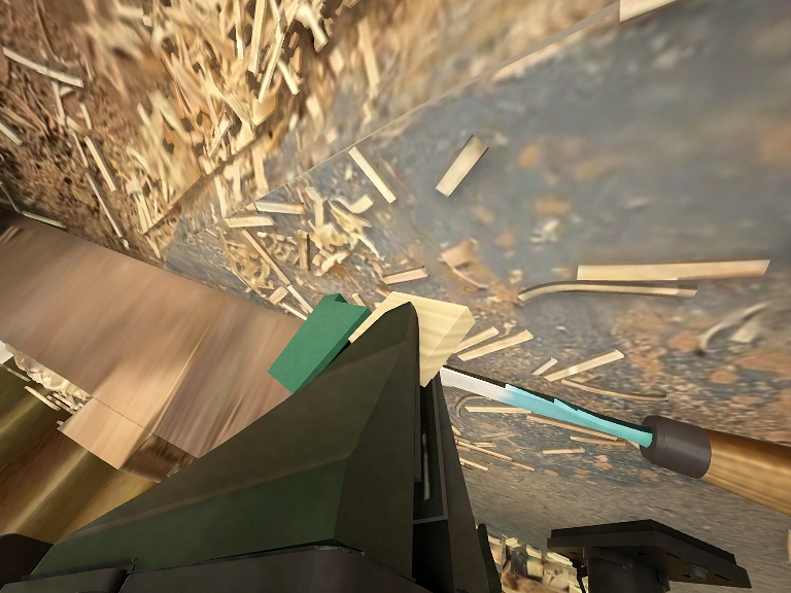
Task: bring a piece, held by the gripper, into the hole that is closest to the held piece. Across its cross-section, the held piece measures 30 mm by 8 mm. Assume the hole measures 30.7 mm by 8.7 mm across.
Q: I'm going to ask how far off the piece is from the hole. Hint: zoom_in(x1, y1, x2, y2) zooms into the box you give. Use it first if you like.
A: zoom_in(300, 200, 500, 400)
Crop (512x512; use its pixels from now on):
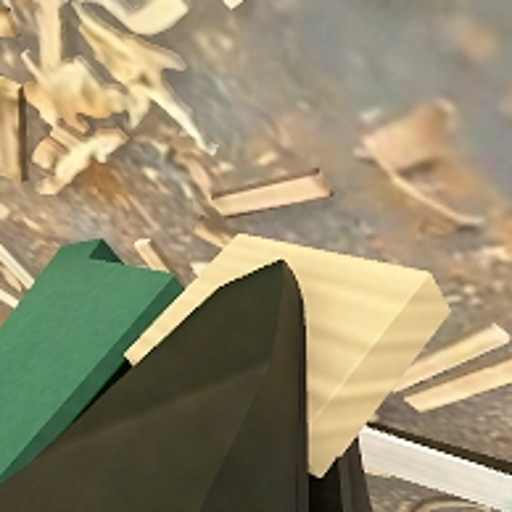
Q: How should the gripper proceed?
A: Swing the piece's back end 4° up in the image and 2° away from the camera, pivoting on its leading end. Shift the piece 17.6 mm down in the image and 7.4 mm away from the camera. Then guide it straight in.
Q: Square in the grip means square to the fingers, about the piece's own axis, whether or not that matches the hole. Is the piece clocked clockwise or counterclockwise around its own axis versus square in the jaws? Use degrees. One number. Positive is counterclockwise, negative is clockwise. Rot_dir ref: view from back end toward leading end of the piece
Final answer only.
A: 0
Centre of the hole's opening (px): (128, 385)
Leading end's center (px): (195, 306)
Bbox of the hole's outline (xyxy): [62, 314, 186, 459]
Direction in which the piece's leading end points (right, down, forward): [-0.59, -0.13, 0.79]
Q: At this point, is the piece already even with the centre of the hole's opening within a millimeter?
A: No
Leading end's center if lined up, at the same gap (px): (196, 412)
